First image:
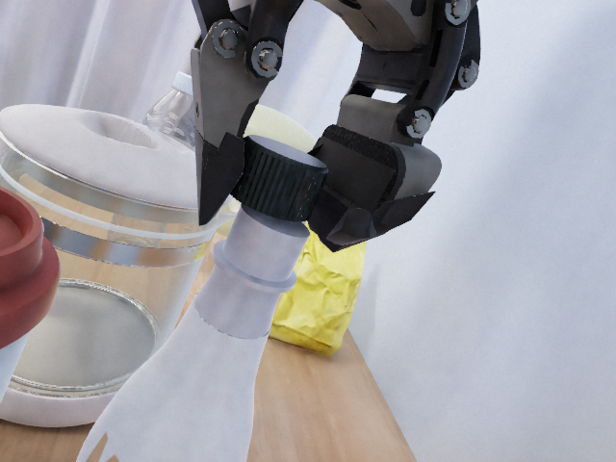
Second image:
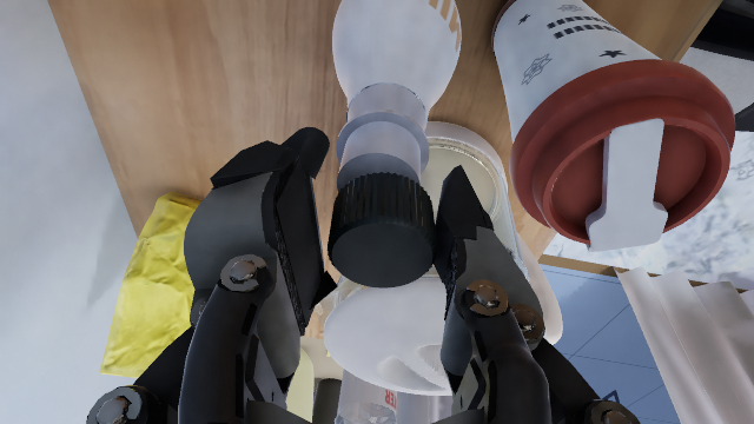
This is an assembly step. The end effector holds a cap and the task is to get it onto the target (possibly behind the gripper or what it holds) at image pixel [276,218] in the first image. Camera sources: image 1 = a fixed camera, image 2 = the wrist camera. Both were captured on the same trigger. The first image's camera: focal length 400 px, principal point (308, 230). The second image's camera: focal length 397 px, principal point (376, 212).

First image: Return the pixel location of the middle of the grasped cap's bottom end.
(268, 202)

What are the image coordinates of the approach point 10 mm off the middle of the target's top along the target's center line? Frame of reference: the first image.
(287, 192)

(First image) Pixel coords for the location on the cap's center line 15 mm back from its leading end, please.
(283, 163)

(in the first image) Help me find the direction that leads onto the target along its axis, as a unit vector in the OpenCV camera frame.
[-0.42, 0.86, 0.27]

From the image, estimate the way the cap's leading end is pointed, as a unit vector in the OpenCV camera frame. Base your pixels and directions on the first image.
[-0.37, 0.88, 0.30]

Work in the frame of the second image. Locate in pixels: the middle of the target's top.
(378, 187)

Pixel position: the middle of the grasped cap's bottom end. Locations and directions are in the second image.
(383, 210)

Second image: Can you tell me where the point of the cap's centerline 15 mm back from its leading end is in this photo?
(382, 246)

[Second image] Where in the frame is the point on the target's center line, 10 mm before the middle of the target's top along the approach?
(375, 209)

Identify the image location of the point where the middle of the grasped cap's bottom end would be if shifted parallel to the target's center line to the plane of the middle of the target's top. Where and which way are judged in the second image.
(383, 204)

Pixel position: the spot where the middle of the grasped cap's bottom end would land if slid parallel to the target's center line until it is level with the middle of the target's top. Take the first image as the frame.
(265, 208)

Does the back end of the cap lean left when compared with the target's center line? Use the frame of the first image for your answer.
yes

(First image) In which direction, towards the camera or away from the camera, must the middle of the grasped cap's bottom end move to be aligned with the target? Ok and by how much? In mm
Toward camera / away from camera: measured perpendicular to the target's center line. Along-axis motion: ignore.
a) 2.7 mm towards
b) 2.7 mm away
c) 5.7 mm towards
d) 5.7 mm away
c

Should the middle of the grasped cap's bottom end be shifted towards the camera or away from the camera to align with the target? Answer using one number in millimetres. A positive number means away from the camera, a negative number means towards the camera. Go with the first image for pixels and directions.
-5.7

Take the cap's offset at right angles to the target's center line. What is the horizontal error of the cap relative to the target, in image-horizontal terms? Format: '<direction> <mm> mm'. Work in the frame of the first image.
left 4.7 mm

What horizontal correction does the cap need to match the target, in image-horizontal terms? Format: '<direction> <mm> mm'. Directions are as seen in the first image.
right 4.7 mm

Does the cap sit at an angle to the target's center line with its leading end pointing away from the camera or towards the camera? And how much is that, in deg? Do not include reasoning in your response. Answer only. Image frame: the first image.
away, 1°

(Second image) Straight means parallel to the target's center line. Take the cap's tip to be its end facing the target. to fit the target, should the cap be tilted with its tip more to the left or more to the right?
right
